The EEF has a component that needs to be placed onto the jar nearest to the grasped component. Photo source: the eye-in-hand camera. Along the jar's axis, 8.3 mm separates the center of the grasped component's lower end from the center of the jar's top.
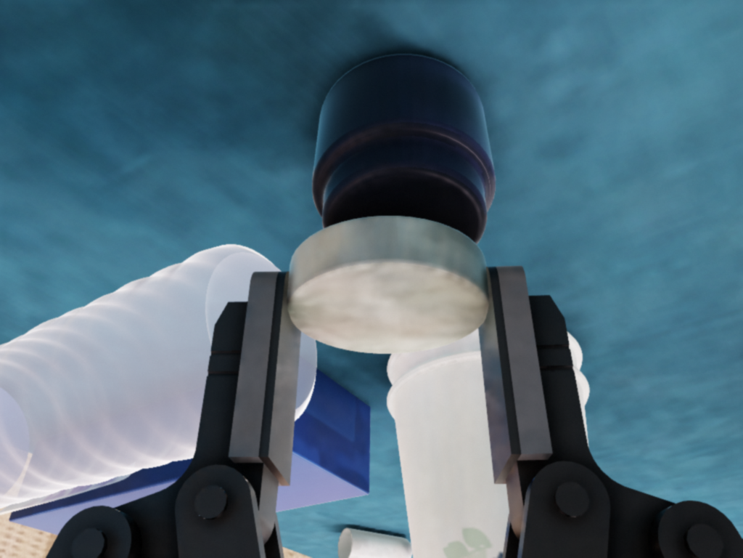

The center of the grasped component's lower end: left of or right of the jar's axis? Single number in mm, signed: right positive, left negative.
-3.6
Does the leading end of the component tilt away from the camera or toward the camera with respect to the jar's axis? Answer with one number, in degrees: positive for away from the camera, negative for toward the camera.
-8
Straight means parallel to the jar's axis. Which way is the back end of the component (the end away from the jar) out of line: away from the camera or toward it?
Away from the camera
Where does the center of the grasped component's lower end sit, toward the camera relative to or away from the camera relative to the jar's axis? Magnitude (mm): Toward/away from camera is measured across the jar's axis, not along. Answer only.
Away, 3.3 mm
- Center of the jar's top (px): (404, 229)
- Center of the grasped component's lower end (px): (387, 270)
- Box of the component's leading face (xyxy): [289, 213, 486, 314]
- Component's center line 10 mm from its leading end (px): (388, 314)
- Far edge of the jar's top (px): (404, 280)
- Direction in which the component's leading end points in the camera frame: [0.00, -0.87, 0.50]
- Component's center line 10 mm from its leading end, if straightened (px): (387, 310)
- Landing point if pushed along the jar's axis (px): (387, 240)
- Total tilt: 8°
